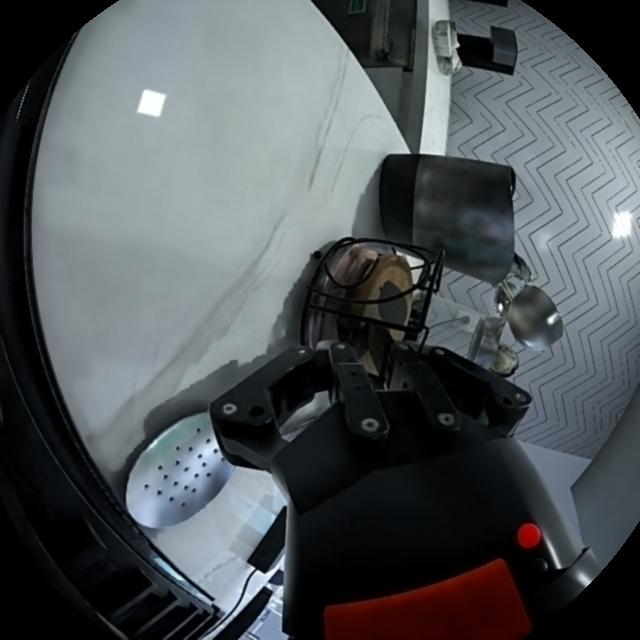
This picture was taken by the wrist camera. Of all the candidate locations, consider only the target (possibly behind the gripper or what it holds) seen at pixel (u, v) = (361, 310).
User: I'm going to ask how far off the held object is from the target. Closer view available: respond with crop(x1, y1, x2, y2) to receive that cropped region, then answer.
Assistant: crop(240, 240, 450, 450)
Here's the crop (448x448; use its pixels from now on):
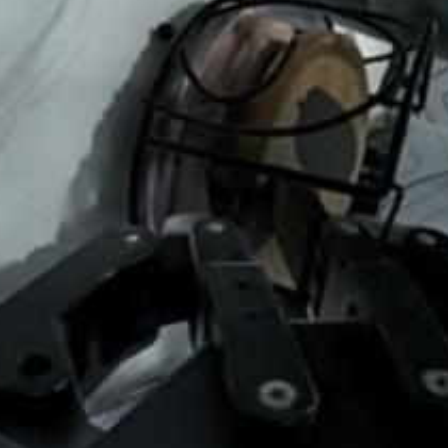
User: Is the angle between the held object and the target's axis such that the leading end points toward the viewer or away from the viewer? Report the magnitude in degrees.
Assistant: Away, 11 degrees
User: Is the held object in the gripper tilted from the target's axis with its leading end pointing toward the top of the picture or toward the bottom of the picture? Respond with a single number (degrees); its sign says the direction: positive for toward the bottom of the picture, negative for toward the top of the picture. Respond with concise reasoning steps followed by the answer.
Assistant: Leading end at (298, 163)
10 mm back along its center line: (322, 170)
If it were straight, that would be at (323, 171)
The difference has a component of 0.5 px toward the top of the picture
At about 2.72 px/mm, that's 0.5 / 2.72 = 0.2 mm
Its back end leans asin(0.2 / 10) = 1° that way, so its leading end points toward the bottom of the picture
=> 1
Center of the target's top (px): (259, 151)
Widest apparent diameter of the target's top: 260 px
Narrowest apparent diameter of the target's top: 73 px
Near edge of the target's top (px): (216, 137)
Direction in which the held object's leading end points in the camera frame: [-0.78, -0.26, 0.58]
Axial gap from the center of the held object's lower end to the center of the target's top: 15.8 mm
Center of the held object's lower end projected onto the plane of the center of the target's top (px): (259, 151)
